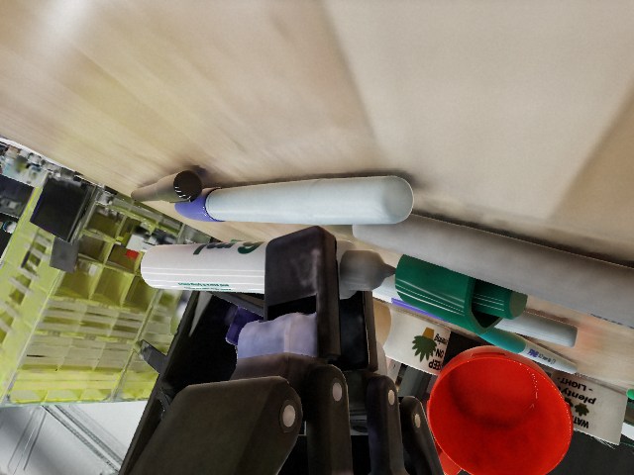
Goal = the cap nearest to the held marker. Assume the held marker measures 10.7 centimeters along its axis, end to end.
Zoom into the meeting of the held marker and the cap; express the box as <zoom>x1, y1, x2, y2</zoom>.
<zoom>300, 170, 460, 330</zoom>
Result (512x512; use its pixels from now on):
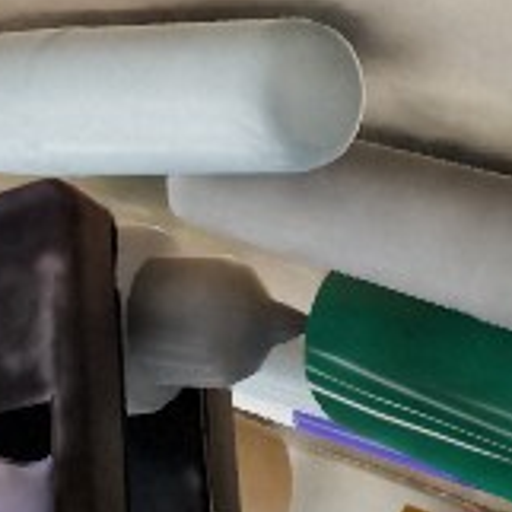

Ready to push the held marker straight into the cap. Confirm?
Not yet. Tilt the held marker's back end 10.8 deg up in the image and 15.9 deg away from the camera, pivoting on its leading end. Then push it straight in.
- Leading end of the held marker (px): (313, 323)
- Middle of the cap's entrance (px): (367, 335)
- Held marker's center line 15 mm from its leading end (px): (160, 321)
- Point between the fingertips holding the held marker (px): (65, 250)
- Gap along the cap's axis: 0.6 cm
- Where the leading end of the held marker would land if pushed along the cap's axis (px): (368, 336)
